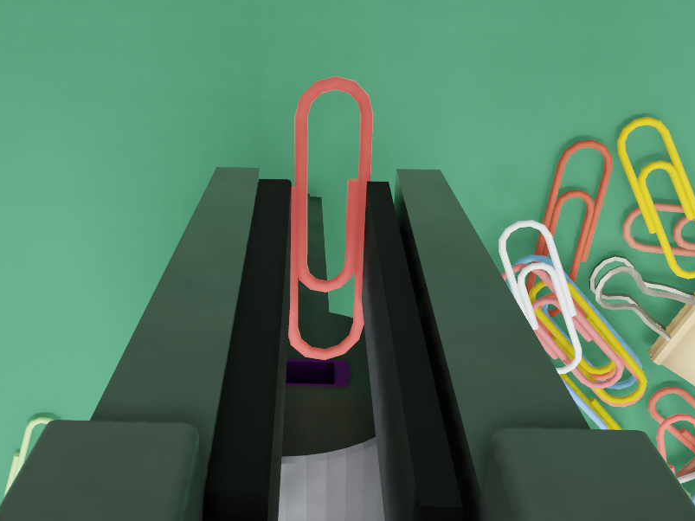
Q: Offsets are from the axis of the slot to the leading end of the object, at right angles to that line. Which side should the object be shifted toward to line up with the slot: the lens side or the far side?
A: the far side

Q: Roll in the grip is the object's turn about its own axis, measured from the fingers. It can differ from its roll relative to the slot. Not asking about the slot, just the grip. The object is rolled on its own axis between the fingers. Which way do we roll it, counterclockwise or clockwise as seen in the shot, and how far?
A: Clockwise, 14°

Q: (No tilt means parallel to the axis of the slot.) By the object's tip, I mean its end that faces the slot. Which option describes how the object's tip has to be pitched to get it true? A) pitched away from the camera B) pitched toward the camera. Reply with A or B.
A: A

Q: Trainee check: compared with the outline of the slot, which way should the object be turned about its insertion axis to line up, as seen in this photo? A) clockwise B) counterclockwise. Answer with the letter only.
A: A

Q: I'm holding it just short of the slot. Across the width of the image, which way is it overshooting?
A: To the right.
